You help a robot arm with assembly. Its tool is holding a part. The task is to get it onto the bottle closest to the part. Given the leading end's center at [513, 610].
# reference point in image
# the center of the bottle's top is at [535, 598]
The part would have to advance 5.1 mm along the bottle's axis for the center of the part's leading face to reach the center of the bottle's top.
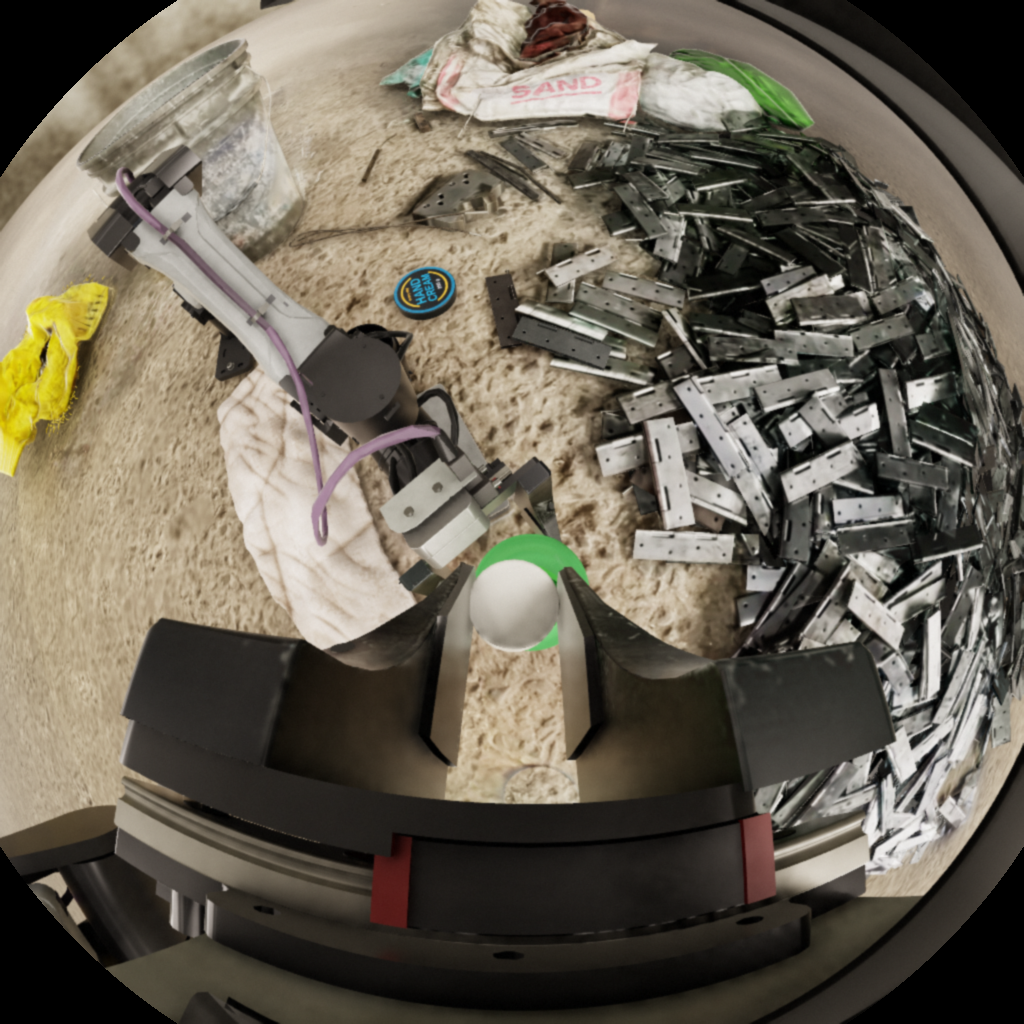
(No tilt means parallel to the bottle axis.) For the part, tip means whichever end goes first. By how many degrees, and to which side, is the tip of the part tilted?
3° to the left

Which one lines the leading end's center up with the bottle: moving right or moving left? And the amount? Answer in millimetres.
Right, 8.1 mm

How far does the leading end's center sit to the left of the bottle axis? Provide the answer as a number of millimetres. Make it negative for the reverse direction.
8.1

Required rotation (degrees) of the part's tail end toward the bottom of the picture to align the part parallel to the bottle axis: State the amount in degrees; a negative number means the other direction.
13

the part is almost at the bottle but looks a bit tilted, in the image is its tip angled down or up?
its tip is angled down.

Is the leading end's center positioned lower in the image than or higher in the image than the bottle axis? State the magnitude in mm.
Lower, 4.0 mm

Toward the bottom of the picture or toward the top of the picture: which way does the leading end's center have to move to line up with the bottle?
Up
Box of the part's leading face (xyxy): [471, 570, 554, 651]
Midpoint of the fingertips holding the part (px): [514, 563]
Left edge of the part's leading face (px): [470, 609]
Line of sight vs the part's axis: 10°
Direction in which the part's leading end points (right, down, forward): [-0.02, 0.39, 0.92]
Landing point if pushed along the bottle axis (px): [513, 609]
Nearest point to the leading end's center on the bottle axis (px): [535, 599]
